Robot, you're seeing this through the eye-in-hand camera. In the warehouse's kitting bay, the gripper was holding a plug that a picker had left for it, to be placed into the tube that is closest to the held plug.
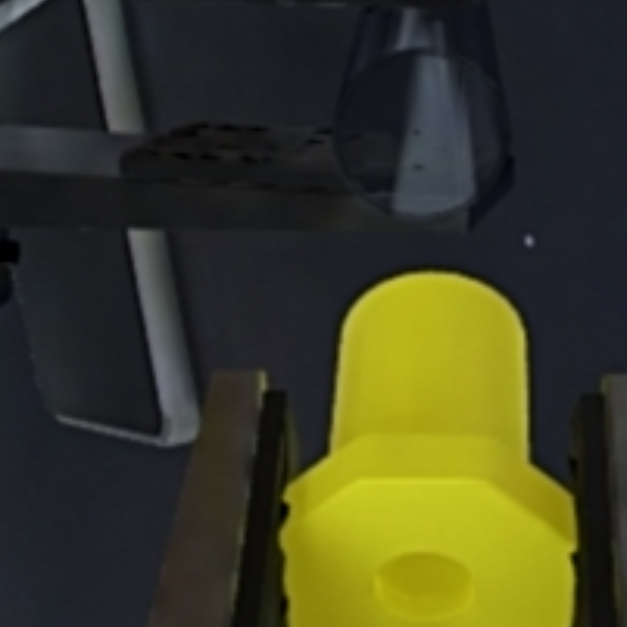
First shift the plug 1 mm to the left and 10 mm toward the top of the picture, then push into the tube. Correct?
Not yet. Swing the plug's back end 24° toward the top of the picture, pivoting on its leading end. Then make that move, and guide it straight in.

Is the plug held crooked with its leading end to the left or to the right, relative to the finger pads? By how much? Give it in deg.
0°
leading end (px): [433, 340]
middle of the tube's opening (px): [421, 136]
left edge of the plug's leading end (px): [342, 339]
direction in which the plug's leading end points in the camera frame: [0.00, -0.62, 0.79]

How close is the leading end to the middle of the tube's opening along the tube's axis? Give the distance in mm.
Can't tell exactly from nearly end-on: probably 20 to 42 mm. A look from the side would help.
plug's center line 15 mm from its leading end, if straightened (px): [433, 396]
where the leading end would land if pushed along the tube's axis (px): [433, 230]
